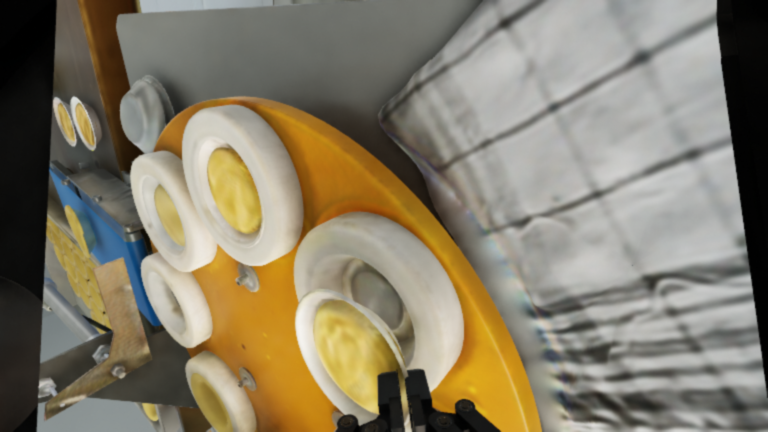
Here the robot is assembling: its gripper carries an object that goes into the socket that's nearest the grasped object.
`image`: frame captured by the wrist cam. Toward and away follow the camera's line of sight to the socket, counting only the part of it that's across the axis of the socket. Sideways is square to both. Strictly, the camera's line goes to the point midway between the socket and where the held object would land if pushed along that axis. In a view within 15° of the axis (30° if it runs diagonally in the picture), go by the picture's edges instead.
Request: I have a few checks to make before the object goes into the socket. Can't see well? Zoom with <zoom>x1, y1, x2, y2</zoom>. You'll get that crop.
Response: <zoom>230, 182, 480, 432</zoom>
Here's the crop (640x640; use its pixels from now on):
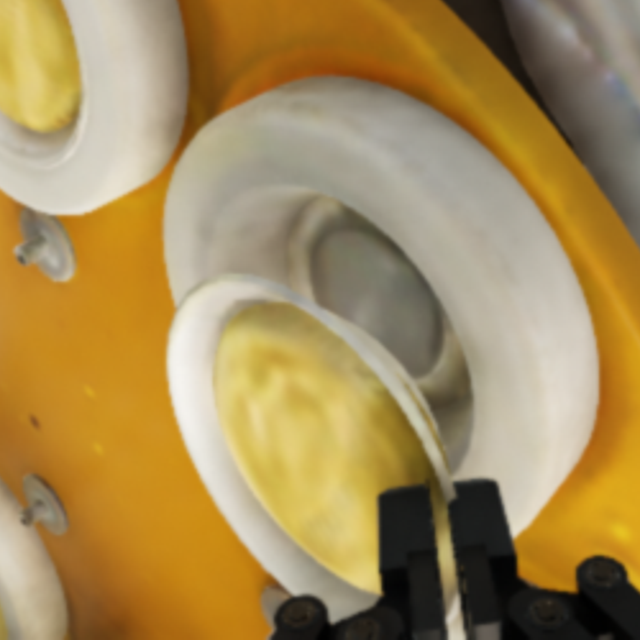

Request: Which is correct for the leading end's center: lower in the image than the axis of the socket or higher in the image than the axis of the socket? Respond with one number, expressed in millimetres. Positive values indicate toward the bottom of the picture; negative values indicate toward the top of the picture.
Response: 13.9

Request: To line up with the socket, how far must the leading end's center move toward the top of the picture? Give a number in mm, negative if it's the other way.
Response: 13.9

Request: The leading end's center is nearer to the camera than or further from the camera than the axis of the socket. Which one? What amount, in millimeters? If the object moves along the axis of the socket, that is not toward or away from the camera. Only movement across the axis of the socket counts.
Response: nearer, 3.3 mm

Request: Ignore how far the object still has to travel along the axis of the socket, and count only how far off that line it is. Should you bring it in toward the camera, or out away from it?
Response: Out away from it
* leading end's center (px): [350, 418]
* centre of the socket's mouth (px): [331, 343]
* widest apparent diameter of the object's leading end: 260 px
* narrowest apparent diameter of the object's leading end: 142 px
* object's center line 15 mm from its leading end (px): [297, 463]
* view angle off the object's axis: 57°
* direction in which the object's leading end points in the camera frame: [0.63, -0.31, 0.71]
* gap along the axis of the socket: 9.1 mm
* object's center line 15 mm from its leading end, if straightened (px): [298, 464]
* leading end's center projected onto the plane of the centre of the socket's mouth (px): [380, 393]
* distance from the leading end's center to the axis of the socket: 14.2 mm
